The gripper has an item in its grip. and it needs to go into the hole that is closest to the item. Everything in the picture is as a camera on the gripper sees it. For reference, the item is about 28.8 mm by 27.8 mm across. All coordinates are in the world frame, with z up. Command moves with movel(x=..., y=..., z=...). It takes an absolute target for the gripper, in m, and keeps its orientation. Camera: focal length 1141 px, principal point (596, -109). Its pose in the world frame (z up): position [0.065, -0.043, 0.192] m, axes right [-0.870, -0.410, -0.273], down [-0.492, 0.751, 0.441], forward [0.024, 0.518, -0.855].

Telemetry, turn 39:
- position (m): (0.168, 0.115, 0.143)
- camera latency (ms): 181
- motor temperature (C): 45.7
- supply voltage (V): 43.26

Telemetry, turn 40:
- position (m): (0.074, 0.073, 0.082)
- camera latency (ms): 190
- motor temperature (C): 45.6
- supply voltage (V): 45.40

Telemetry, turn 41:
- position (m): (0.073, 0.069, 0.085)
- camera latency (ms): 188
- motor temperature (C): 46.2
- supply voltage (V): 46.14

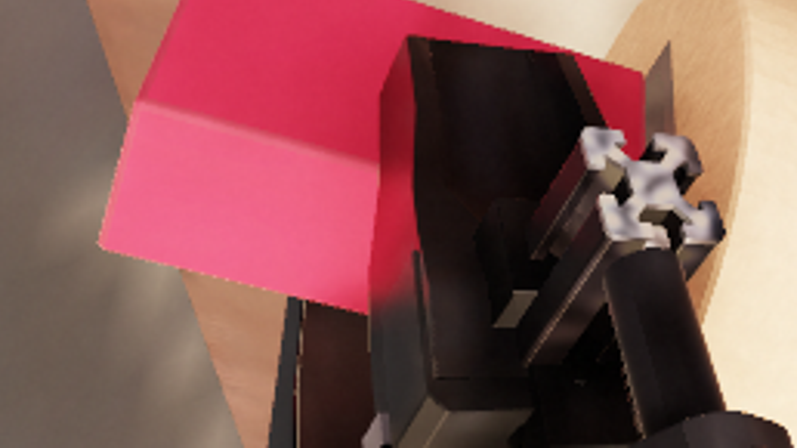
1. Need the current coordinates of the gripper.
(0.073, 0.069, 0.085)
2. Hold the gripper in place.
movel(x=0.073, y=0.069, z=0.085)
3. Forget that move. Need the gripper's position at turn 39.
(0.168, 0.115, 0.143)
